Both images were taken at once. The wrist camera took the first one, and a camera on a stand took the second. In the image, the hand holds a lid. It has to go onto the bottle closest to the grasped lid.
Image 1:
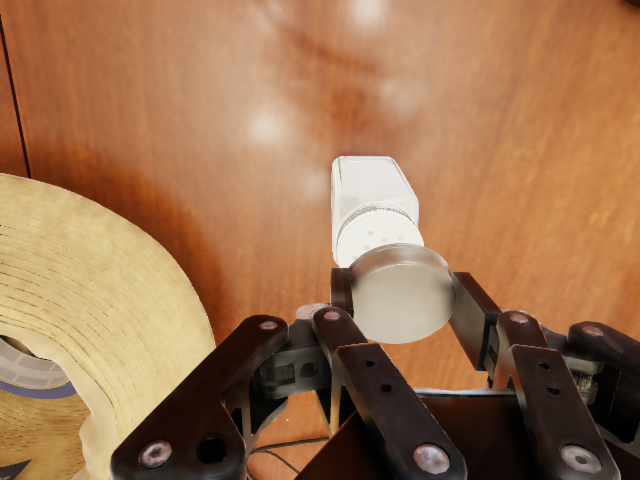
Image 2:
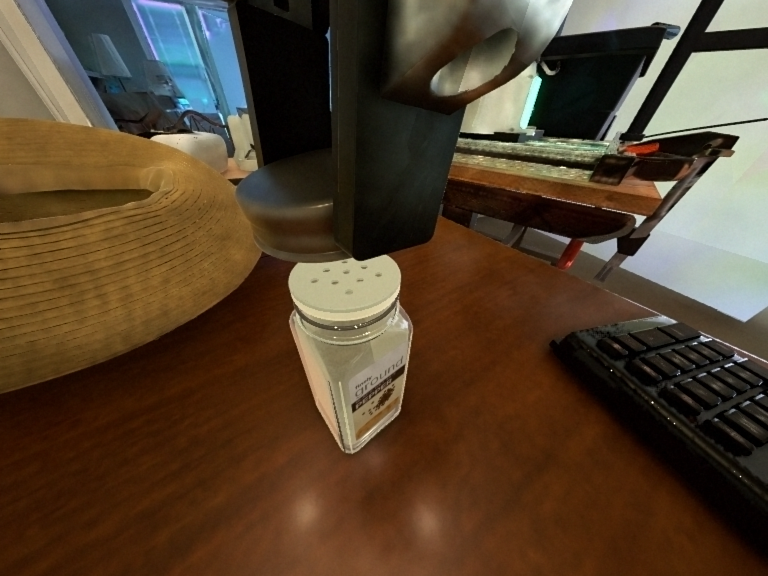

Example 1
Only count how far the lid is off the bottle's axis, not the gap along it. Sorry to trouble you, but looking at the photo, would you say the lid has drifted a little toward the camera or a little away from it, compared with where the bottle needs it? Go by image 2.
toward

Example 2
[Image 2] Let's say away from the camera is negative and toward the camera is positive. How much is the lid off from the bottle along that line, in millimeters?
+4.7 mm

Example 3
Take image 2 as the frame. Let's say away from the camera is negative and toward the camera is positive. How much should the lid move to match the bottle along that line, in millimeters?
-4.7 mm

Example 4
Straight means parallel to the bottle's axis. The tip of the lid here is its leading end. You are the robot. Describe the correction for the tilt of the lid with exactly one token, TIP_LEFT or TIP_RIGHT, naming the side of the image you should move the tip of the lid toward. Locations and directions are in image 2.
TIP_LEFT

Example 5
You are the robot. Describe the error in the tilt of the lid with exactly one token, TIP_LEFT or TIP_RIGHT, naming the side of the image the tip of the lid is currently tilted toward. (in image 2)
TIP_RIGHT

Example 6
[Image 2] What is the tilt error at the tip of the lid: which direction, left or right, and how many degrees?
Right, 8°

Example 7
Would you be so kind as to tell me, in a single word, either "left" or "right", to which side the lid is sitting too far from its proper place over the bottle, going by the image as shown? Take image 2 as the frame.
left

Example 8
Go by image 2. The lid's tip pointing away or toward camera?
away

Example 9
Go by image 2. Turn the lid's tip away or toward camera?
toward

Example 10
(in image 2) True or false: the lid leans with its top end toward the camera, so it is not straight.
True
